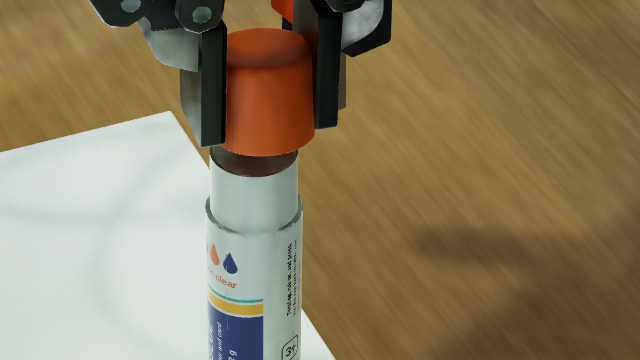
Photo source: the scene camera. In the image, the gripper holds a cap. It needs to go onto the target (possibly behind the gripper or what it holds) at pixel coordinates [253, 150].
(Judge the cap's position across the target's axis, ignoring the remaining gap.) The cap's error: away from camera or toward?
Toward the camera.

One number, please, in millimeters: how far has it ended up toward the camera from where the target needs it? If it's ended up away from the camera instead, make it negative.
+1.1 mm

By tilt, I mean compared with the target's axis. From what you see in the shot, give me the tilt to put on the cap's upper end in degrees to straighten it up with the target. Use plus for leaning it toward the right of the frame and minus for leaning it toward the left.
2°

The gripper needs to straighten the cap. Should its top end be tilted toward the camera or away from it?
toward

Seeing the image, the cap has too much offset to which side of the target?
The right
